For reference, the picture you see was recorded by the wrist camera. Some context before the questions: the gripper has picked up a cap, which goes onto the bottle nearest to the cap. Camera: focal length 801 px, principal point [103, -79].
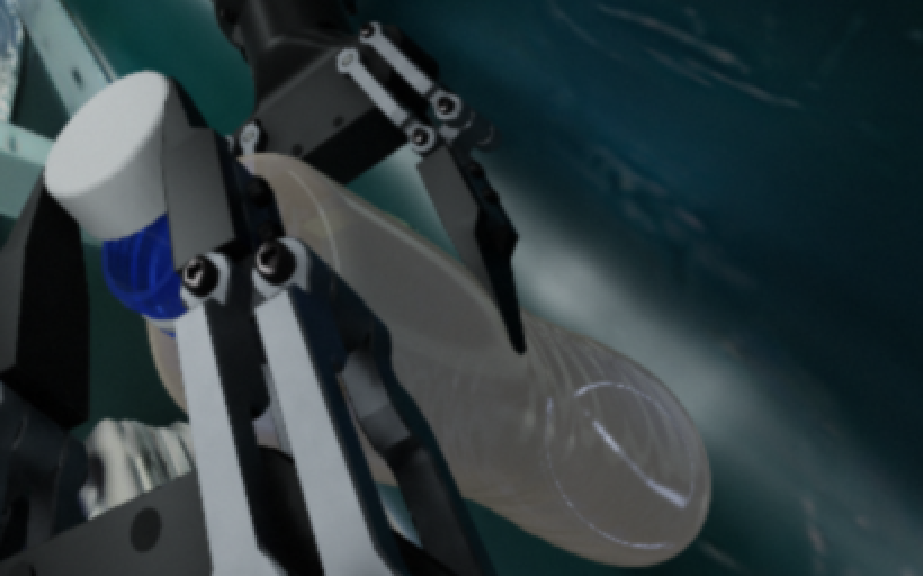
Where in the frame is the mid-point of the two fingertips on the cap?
[117, 120]
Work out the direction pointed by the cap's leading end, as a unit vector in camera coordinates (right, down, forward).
[0.63, 0.74, 0.25]
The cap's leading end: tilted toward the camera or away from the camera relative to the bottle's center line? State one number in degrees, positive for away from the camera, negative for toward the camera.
-4.7
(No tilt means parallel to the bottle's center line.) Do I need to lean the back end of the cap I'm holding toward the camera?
Yes.
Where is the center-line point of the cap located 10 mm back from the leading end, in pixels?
[117, 143]
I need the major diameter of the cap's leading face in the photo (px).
162 px
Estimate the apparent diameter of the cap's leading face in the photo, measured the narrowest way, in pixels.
80 px
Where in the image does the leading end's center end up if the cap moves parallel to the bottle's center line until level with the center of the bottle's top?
[170, 185]
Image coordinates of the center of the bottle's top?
[143, 234]
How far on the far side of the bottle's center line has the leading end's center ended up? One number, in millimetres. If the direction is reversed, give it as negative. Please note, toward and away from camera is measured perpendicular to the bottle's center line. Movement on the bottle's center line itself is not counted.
-2.5
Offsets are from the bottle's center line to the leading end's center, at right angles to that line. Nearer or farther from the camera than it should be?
nearer
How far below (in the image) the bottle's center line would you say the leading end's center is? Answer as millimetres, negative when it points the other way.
-12.6
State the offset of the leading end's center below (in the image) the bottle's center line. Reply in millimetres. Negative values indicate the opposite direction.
-12.6
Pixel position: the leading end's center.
[144, 172]
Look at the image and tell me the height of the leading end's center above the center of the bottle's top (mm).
8.5 mm
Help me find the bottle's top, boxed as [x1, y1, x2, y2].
[101, 173, 189, 302]
